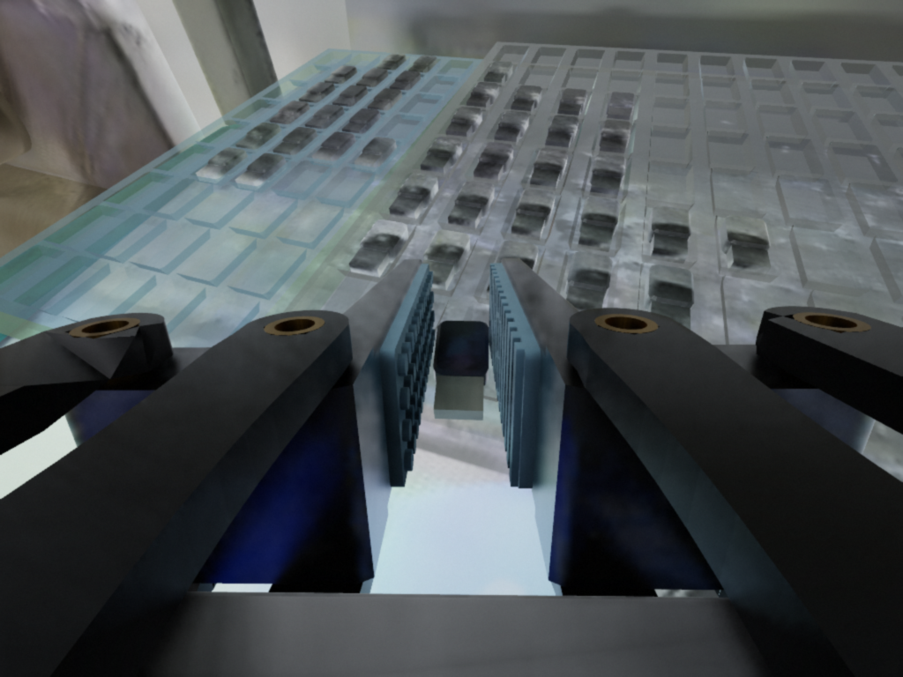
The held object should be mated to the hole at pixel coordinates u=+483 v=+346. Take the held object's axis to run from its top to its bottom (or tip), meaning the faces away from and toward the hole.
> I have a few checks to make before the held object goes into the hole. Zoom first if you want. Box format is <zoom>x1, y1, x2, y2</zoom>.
<zoom>190, 250, 580, 640</zoom>
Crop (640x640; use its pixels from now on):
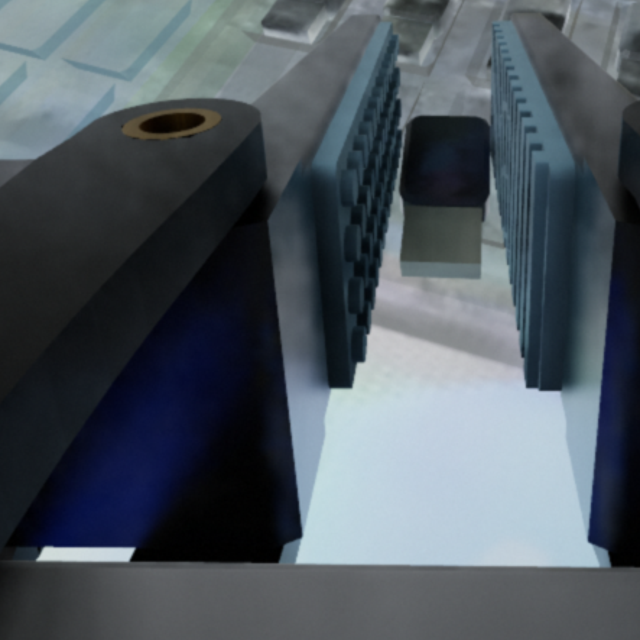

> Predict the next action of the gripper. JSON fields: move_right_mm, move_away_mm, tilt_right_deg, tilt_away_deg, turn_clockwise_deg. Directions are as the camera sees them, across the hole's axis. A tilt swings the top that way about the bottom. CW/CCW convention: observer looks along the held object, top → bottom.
{"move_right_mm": 6.6, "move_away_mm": 17.8, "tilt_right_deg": 0, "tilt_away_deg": -1, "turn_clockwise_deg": 15}

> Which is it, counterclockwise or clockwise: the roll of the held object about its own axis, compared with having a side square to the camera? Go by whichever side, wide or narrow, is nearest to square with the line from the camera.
Clockwise

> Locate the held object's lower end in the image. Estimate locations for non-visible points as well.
[445, 205]

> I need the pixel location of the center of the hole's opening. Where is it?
[482, 158]

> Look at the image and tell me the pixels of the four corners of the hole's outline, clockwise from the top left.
[459, 87], [551, 106], [509, 244], [404, 217]

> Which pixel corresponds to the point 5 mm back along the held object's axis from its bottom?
[444, 186]

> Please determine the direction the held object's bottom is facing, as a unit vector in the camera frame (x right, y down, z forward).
[0.04, 0.65, 0.76]

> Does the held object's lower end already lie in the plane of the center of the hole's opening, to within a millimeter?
No

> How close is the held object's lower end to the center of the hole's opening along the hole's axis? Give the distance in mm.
9.9 mm

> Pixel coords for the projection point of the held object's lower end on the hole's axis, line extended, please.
[483, 124]

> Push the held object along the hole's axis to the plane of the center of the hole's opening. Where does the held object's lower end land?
[447, 237]
